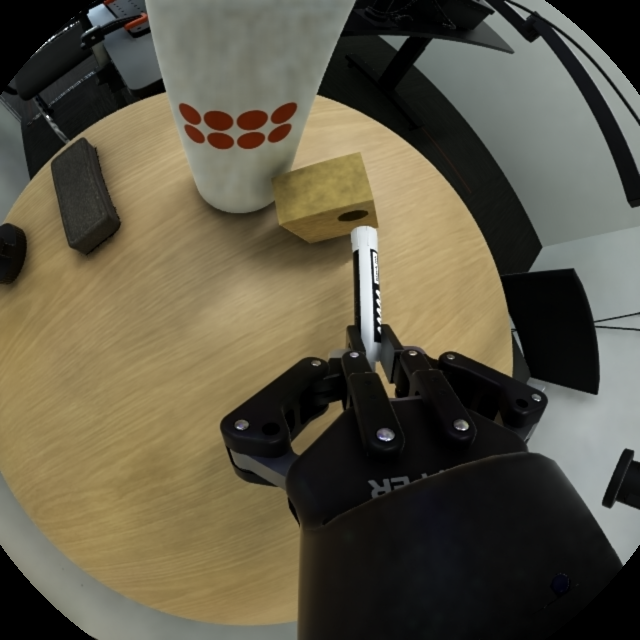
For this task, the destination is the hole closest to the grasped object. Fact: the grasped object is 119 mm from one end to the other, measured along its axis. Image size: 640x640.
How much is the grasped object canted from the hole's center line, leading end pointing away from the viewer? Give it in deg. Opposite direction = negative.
19
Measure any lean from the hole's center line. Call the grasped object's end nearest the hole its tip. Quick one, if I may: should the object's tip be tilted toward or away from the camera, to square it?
Toward
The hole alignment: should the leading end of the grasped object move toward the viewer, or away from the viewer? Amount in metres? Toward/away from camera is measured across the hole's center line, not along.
Hard to tell from this view: somewhere between 0.007 m toward and 0.004 m away. A closer look or another angle would help.
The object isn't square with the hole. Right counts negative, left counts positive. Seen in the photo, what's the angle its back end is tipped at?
8°
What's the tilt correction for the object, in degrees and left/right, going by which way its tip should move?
8° left
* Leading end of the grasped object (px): (363, 232)
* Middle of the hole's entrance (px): (352, 216)
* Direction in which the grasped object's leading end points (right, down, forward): [0.02, -0.97, 0.25]
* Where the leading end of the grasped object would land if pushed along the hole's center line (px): (360, 216)
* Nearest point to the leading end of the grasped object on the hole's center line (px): (356, 232)
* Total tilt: 21°
